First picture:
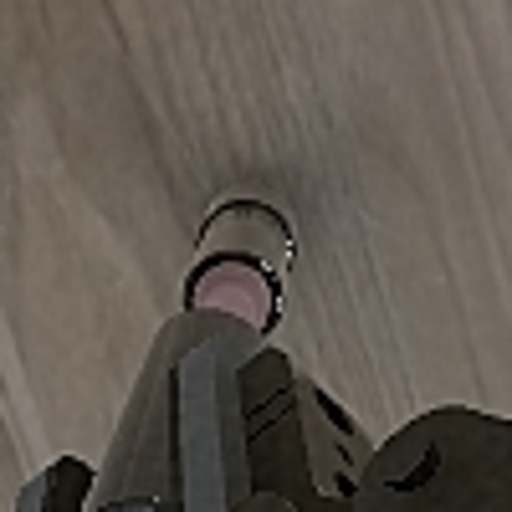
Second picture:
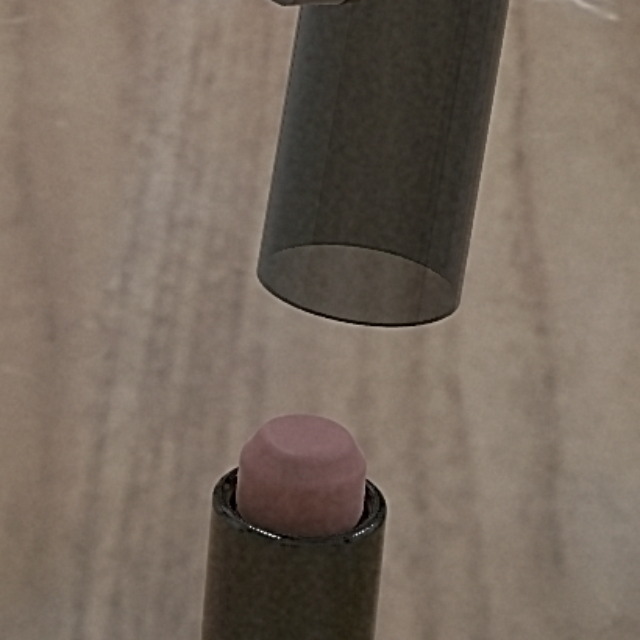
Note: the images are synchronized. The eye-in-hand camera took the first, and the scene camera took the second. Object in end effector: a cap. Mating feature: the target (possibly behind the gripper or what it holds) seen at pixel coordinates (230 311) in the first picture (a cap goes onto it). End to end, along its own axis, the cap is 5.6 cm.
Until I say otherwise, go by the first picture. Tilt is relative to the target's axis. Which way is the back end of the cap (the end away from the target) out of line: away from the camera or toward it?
Away from the camera
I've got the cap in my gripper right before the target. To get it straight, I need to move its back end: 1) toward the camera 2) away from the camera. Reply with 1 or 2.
1
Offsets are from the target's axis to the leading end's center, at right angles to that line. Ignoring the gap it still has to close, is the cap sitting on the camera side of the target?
No
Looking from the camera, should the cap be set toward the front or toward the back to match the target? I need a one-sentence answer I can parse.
It should be set toward the front.
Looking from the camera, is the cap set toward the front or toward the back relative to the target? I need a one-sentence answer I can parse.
It is set toward the back.
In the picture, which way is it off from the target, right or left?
left
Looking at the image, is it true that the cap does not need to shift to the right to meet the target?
No
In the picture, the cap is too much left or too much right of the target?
Too much left
